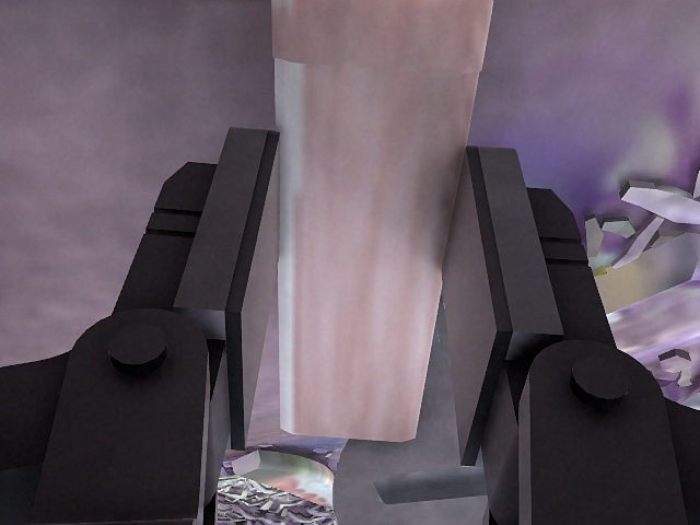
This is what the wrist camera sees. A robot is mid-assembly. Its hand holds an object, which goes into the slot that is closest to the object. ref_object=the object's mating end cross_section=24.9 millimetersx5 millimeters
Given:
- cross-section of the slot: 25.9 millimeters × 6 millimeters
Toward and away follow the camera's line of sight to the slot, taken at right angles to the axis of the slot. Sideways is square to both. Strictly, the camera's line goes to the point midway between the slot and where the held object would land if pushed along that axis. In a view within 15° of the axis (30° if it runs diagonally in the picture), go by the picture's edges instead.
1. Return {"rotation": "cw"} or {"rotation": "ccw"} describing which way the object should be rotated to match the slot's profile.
{"rotation": "ccw"}
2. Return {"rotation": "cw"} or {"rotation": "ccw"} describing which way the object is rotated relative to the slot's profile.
{"rotation": "cw"}
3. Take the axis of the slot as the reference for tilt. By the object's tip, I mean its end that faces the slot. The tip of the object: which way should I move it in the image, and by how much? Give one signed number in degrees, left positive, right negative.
-18°
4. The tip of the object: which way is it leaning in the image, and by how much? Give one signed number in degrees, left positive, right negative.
18°
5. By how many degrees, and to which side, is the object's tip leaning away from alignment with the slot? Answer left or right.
18 degrees, left
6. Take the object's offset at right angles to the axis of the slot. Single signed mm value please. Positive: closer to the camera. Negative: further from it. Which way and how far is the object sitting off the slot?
-10.2
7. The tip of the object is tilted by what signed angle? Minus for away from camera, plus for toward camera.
+6°
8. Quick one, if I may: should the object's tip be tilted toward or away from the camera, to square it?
Away
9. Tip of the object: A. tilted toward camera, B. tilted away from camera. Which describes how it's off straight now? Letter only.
A
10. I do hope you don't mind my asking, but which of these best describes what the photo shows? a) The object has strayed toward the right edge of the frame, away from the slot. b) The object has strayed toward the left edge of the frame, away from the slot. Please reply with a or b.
b
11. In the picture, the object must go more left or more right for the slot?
More right
